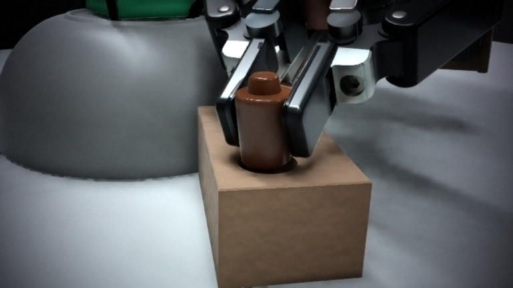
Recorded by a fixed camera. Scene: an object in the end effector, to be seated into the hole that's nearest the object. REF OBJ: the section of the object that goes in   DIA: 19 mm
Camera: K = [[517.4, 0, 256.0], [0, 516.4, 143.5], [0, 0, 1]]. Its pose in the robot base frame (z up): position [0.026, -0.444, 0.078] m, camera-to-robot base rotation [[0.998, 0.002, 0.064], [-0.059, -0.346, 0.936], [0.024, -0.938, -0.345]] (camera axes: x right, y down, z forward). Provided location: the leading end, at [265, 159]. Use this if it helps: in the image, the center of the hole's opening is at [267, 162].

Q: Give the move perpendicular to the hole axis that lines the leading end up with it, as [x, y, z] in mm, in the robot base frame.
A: [0.8, 1.8, 0.0]

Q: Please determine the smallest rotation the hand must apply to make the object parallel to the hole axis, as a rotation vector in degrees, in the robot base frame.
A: [-2, 3, 0]

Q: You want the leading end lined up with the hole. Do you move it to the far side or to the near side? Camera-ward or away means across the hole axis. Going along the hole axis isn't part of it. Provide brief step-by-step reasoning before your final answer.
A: Leading end at [265, 159], hole at [267, 162]
Gap along the axis ≈ 1.7 mm
Pushed straight in, it lands at [265, 164]
Its miss has a component of 2.1 px to the near side
Scale that way ≈ 1.09 px/mm
Offset = 2.1 / 1.09 = 1.9 mm
Answer: far side

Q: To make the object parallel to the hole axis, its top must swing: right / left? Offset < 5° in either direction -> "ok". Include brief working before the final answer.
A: Leading end at [265, 159]
20 mm back along its center line: [264, 103]
If it were straight, that would be at [267, 103]
The difference has a component of 2.9 px left
At about 3.03 px/mm, that's 2.9 / 3.03 = 1.0 mm
Its top leans asin(1.0 / 20) = 3° that way, so its leading end points right
Answer: ok

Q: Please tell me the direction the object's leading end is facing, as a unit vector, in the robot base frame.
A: [0.05, 0.03, -1.00]

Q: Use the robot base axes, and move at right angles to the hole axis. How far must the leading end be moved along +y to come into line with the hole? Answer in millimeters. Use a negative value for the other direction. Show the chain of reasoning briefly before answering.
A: Move right ≈ 0.6 mm, along [1.00, -0.09, 0.00]
Move to the far side ≈ 1.9 mm, along [0.09, 1.00, 0.00]
y: 0.6 × -0.09 + 1.9 × 1.0 = 1.8 mm
Answer: 1.8

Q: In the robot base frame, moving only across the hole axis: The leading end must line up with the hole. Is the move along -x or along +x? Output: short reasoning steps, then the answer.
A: Move right ≈ 0.6 mm, along [1.00, -0.09, 0.00]
Move to the far side ≈ 1.9 mm, along [0.09, 1.00, 0.00]
x: 0.6 × 1.0 + 1.9 × 0.09 = 0.8 mm
Answer: +x

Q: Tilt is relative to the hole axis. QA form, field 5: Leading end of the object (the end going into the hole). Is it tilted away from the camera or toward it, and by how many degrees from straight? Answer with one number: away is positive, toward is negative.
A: 2°

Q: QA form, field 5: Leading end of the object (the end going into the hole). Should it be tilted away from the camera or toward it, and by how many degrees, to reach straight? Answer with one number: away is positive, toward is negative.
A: -2°
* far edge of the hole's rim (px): [267, 151]
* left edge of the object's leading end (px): [241, 159]
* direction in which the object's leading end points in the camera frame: [0.03, 0.93, 0.37]
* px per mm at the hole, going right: 2.9
